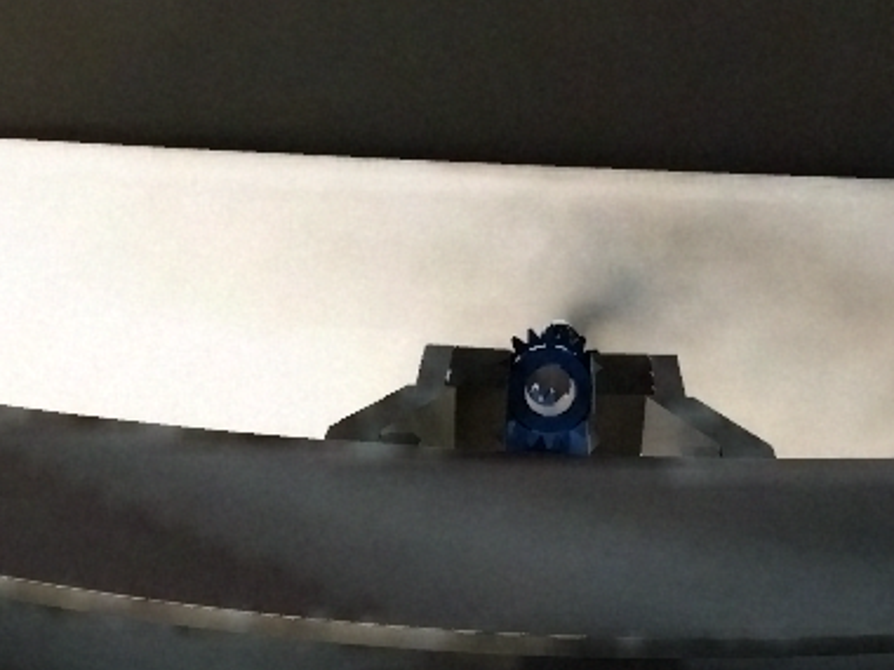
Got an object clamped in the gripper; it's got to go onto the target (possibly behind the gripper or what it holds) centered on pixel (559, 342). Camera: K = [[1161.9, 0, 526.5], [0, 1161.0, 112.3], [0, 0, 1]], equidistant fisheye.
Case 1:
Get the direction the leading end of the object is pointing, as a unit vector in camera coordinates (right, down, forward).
[0.00, 0.17, 0.98]
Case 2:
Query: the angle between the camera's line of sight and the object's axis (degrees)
3°
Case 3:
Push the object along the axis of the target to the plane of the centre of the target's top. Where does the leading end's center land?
[548, 382]
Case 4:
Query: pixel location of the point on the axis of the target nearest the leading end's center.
[559, 343]
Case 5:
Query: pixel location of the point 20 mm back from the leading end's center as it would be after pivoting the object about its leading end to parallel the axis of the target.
[548, 393]
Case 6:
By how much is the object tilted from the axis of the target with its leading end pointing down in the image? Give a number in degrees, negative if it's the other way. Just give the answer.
1
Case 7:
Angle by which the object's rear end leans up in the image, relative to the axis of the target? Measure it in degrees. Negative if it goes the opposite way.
1
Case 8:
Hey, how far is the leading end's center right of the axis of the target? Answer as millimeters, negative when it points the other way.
-2.1
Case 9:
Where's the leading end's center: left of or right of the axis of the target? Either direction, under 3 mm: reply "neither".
neither
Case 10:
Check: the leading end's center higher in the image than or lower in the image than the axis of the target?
Lower
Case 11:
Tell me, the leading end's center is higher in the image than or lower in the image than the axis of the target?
Lower
